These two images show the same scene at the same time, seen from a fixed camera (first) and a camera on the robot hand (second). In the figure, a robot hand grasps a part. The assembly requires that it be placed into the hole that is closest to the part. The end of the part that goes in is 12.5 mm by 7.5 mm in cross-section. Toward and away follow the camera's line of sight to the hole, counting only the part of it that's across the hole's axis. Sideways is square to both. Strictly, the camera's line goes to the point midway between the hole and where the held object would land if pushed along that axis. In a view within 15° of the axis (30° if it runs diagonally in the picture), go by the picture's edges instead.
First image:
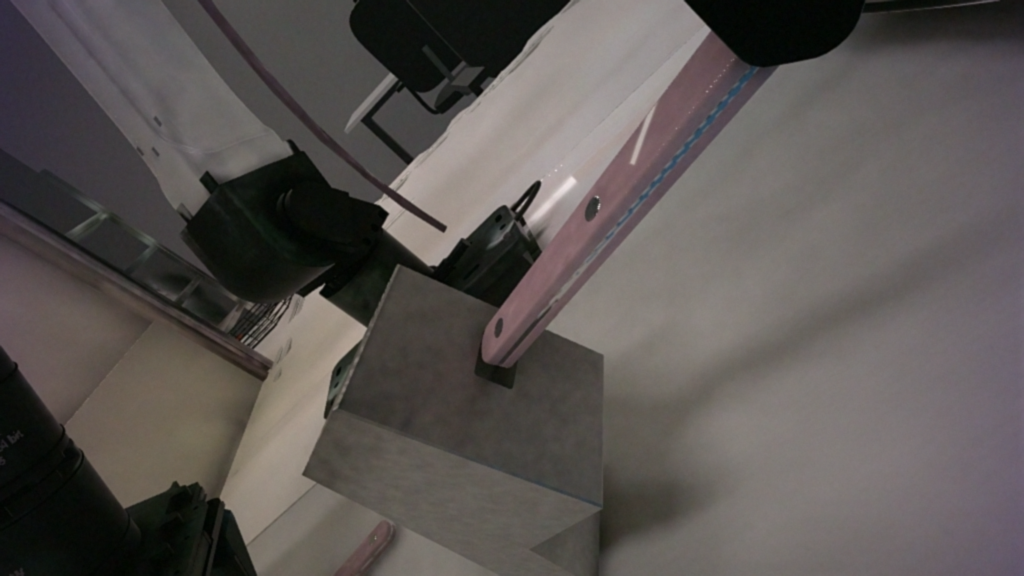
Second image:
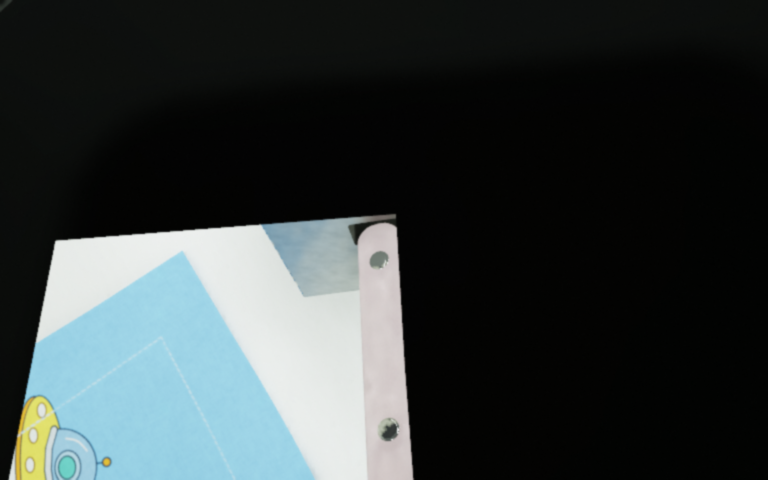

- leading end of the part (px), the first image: (492, 353)
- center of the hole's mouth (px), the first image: (498, 357)
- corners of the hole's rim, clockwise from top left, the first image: (484, 326), (520, 342), (513, 390), (473, 374)
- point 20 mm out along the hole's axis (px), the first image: (531, 318)
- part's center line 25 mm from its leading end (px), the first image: (534, 303)
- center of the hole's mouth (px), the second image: (380, 231)
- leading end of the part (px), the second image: (381, 228)
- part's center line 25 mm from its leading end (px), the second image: (386, 309)
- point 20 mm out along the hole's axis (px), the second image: (385, 294)
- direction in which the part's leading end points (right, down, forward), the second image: [-0.06, -0.86, 0.51]
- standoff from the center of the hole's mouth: 0 mm
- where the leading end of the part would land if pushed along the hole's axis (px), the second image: (381, 228)
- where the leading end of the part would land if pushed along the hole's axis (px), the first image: (492, 353)
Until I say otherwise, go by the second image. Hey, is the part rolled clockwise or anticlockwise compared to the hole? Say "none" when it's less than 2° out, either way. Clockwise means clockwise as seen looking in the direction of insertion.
anticlockwise
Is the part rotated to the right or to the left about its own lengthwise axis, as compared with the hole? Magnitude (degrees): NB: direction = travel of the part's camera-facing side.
11.6° left
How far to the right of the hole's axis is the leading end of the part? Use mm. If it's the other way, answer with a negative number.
0
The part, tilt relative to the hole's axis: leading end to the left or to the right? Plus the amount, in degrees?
0.7° right
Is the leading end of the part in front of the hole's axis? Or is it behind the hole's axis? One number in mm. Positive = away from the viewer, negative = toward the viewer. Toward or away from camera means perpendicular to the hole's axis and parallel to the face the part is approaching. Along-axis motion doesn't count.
-2
